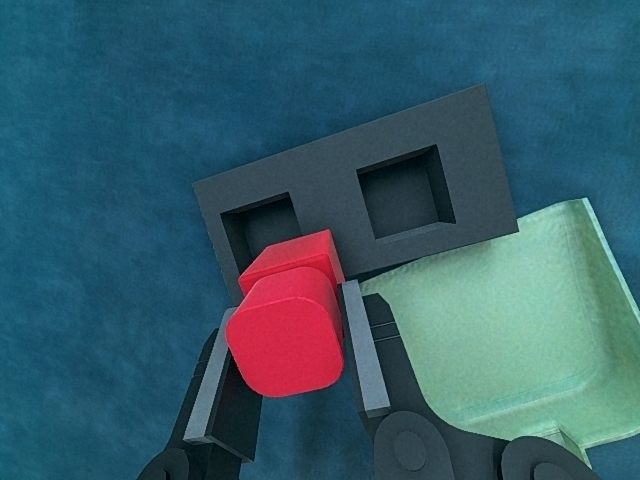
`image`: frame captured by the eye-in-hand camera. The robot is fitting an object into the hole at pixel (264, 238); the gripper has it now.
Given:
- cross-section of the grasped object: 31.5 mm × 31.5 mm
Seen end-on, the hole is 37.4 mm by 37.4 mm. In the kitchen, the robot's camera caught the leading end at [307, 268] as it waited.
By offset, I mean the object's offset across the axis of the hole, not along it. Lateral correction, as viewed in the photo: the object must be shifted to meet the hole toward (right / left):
Left

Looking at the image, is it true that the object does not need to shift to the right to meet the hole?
Yes

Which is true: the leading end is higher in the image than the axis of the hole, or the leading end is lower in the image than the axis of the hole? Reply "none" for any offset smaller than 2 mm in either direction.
Lower

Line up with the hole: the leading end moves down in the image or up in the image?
Up

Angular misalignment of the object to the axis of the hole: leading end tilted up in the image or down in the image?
Up

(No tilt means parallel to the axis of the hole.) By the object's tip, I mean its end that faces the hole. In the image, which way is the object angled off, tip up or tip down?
Tip up
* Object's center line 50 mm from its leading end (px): [289, 332]
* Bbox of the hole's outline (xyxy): [219, 191, 311, 283]
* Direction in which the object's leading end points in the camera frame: [0.05, -0.26, 0.97]
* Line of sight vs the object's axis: 22°
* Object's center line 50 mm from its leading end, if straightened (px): [280, 309]
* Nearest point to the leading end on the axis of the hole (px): [262, 239]
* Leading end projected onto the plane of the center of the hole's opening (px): [308, 266]
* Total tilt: 9°
